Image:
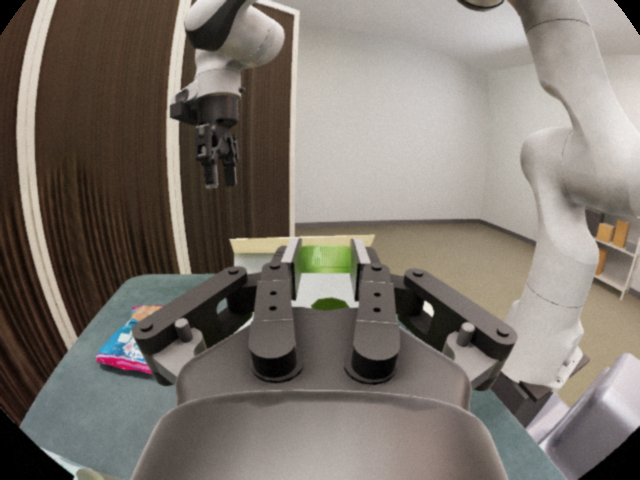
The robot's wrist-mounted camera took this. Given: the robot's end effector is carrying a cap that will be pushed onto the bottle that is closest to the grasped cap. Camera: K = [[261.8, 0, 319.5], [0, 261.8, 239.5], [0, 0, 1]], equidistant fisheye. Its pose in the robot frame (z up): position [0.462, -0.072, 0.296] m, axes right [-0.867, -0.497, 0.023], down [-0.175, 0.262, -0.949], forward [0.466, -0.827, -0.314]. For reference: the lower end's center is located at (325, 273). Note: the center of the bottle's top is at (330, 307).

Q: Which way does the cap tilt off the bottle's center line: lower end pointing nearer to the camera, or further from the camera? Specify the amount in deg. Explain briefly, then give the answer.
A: If it were straight, the cap would be seen about 64° from end-on
It's seen about 89° from end-on
Its upper end leans 89 - 64 = 25° further from the camera, so its lower end points nearer to the camera
Answer: nearer, 25 degrees
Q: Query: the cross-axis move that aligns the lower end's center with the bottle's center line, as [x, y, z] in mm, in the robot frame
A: [-3.4, -1.8, 0.0]
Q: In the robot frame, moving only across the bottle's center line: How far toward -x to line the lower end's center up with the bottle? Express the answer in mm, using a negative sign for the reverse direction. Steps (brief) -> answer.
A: Move to the right ≈ 3.8 mm, along [-0.89, -0.45, 0.00]
Move further from the camera ≈ 0.1 mm, along [0.45, -0.89, 0.00]
x: 3.8 × -0.89 + 0.1 × 0.45 = -3.3 mm
Answer: 3.3
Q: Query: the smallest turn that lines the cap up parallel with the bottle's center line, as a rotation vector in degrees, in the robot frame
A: [-21, -13, 0]
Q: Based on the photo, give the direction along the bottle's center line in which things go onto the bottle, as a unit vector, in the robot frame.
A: [0.00, 0.00, -1.00]
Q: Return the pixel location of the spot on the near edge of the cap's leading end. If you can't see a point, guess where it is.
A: (324, 273)
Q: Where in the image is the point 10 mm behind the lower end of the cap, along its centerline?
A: (325, 256)
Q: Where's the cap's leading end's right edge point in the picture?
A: (351, 273)
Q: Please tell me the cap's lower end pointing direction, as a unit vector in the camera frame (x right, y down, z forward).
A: [-0.01, 0.99, -0.11]
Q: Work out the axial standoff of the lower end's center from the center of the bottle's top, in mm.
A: 23.8 mm
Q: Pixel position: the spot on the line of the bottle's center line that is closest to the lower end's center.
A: (332, 273)
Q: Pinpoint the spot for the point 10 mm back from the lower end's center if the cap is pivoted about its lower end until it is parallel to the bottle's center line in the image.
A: (326, 257)
